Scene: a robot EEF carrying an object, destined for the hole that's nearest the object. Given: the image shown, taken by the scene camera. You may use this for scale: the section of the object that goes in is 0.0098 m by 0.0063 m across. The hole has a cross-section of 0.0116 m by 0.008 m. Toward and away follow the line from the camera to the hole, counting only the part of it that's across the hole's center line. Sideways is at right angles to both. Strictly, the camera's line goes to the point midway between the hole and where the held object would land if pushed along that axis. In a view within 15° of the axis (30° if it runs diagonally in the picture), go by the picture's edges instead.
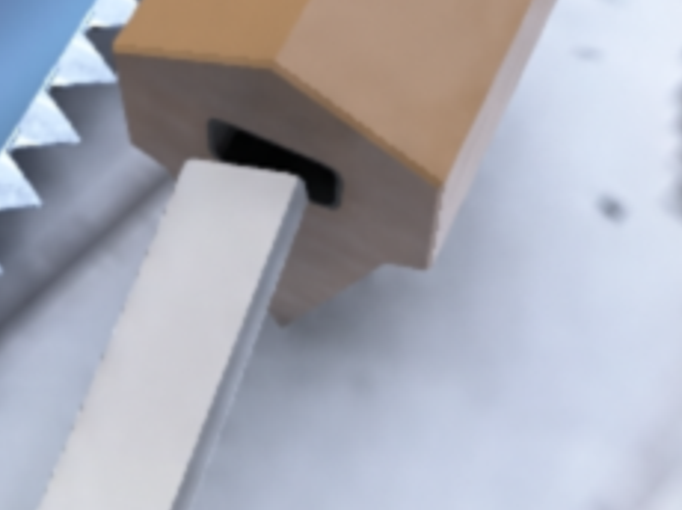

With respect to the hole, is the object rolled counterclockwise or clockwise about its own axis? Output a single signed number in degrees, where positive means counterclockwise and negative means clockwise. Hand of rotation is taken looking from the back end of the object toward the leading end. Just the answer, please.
6
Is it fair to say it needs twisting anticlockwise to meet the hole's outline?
No
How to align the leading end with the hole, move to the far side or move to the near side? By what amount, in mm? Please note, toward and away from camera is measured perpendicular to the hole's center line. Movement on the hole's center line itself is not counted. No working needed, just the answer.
far side, 6 mm
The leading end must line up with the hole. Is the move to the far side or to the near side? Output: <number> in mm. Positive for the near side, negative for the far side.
-6
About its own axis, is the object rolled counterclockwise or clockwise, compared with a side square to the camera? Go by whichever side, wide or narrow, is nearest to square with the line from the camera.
counterclockwise
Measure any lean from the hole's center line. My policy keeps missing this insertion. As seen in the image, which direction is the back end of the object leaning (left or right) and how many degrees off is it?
Right, 7 degrees
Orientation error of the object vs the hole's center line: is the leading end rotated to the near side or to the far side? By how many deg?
near side, 1°
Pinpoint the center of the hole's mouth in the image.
(274, 165)
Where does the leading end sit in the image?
(249, 177)
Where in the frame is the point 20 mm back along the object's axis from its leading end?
(153, 417)
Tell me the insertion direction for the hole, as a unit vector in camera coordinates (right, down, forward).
[0.37, -0.74, 0.56]
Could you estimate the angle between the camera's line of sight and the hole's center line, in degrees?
68°
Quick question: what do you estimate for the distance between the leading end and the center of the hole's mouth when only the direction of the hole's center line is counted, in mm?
4 mm
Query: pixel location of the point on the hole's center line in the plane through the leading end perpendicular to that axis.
(250, 209)
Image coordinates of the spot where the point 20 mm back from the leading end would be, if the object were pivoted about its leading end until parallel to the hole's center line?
(122, 402)
